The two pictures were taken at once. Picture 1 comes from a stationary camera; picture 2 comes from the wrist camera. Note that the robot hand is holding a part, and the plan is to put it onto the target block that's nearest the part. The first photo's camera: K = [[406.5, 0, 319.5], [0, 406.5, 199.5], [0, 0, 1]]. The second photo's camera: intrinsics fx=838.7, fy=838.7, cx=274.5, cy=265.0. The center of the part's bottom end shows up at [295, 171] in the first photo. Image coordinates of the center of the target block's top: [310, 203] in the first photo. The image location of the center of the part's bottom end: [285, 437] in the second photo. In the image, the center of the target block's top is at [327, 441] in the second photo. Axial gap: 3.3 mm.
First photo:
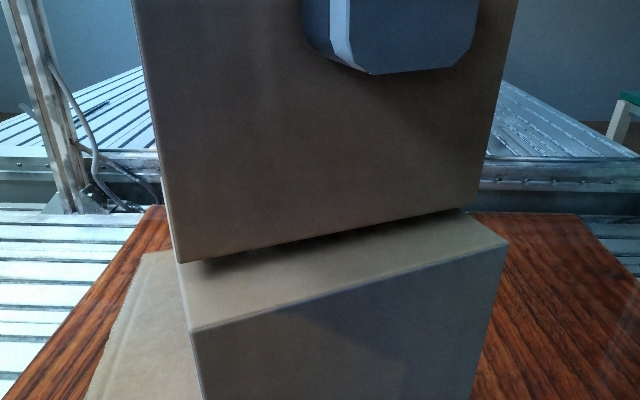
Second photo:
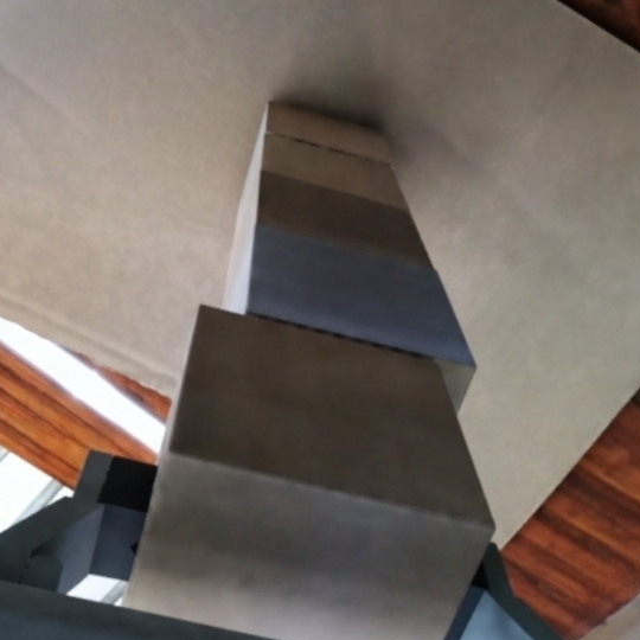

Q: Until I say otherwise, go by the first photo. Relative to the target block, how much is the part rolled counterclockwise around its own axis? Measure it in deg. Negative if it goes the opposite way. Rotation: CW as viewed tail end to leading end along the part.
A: -1

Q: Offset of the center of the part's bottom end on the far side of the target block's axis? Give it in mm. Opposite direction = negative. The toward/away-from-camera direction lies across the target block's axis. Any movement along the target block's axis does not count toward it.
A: 10.5

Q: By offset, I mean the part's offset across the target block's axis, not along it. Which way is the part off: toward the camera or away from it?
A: Away from the camera, 10.5 mm.

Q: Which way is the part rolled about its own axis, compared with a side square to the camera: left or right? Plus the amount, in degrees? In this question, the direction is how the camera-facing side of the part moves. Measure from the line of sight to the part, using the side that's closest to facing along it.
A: right, 19°

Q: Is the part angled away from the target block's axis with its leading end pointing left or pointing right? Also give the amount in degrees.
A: left, 1°

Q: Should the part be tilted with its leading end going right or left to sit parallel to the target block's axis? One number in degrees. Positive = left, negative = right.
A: -1

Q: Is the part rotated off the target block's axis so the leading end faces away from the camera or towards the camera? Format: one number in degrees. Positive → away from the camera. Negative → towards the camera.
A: 0
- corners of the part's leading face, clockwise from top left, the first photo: [157, 145], [352, 125], [476, 205], [177, 266]
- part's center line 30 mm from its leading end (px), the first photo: [294, 40]
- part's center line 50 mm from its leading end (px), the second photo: [288, 584]
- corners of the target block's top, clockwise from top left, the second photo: [243, 309], [479, 366], [400, 556], [187, 510]
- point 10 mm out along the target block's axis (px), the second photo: [329, 465]
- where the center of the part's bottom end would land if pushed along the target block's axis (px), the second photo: [285, 430]
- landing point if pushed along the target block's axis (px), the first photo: [295, 183]

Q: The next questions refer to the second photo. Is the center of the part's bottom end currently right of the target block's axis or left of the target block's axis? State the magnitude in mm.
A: left, 10.3 mm

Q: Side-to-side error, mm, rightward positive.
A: -10.3 mm
